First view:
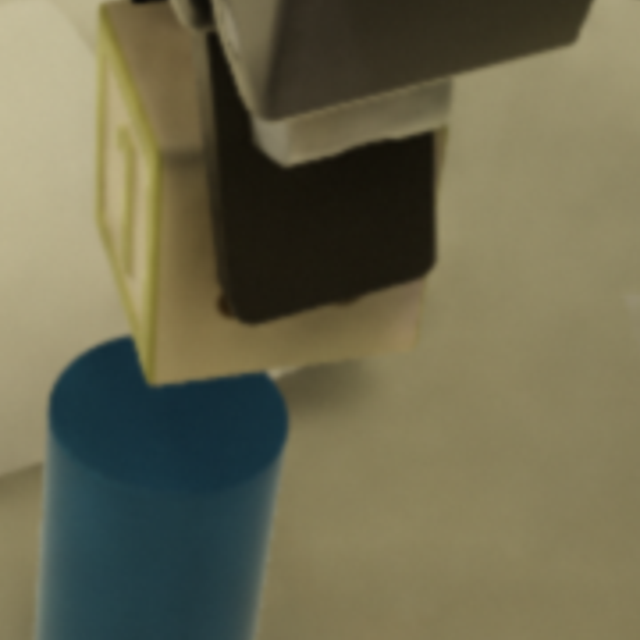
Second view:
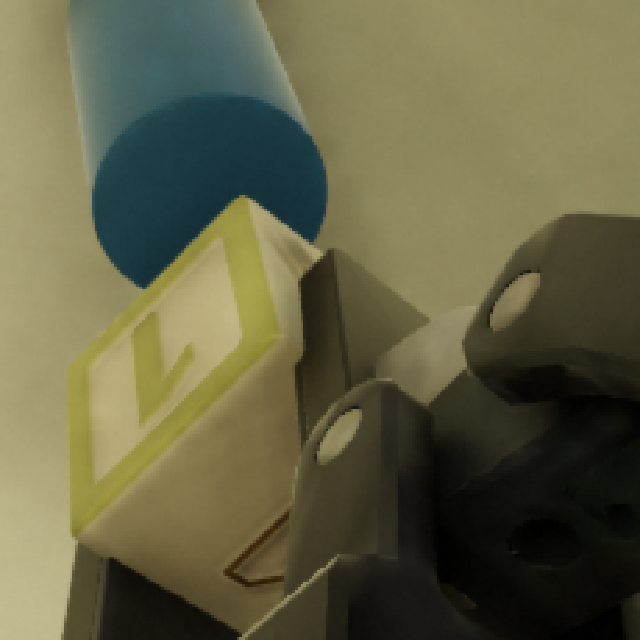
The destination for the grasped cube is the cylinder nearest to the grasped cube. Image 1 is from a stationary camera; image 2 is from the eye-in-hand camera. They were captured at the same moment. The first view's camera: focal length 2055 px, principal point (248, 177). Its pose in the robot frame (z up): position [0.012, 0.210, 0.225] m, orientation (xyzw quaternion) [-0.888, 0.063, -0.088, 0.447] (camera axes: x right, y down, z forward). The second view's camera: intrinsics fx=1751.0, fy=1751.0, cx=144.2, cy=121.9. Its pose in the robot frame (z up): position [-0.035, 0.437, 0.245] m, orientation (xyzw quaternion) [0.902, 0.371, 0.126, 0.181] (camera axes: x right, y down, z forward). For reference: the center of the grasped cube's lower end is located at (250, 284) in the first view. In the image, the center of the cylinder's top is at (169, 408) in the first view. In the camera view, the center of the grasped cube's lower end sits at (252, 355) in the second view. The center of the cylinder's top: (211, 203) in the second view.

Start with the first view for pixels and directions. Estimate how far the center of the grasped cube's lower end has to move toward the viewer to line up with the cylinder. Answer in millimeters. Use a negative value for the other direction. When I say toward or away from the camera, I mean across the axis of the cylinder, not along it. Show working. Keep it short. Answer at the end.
The first view: leading end at (250, 284), cylinder at (169, 408)
The second view: leading end at (252, 355), cylinder at (211, 203)
Let g be the gap along the axis, d the offset away from the first view's camera, and s the offset to the right in the first view
s ≈ 7.7 mm
In the first view it looks 14.6 mm out along the axis: 0.74 g + 0.67 d - 0.01 s = 14.6
In the second view it looks -0.1 mm across the axis (right is positive): 0.97 d + 0.26 s = -0.1
Solving: g = 21.8 mm, d = -2.2 mm
=> -2.2

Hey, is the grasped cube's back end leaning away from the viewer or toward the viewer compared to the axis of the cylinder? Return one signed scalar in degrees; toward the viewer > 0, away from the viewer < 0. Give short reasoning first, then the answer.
If it were straight, the grasped cube would be seen about 51° from end-on
It's seen about 50° from end-on
Its back end leans 51 - 50 = 1° toward the viewer, so its leading end points away from the viewer
=> +1

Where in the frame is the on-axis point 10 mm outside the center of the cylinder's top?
(176, 344)

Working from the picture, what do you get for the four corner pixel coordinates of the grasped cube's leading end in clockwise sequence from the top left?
(87, 220), (340, 192), (423, 353), (148, 390)

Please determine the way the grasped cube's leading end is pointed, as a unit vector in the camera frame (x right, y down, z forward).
[-0.08, 0.80, 0.60]

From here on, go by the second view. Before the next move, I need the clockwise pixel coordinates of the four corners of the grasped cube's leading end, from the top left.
(237, 185), (441, 339), (266, 510), (61, 370)

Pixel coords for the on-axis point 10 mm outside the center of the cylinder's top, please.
(222, 243)

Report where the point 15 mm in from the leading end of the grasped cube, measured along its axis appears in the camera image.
(270, 432)

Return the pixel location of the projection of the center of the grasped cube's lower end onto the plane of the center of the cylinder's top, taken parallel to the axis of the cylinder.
(225, 258)

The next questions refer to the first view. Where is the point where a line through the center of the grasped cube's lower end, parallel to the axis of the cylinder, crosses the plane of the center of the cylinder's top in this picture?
(232, 428)

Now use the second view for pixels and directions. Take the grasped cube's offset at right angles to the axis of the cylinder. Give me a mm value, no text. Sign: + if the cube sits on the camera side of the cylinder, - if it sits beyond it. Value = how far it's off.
-8.0

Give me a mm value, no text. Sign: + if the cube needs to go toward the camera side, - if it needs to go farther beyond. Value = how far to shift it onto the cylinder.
8.0
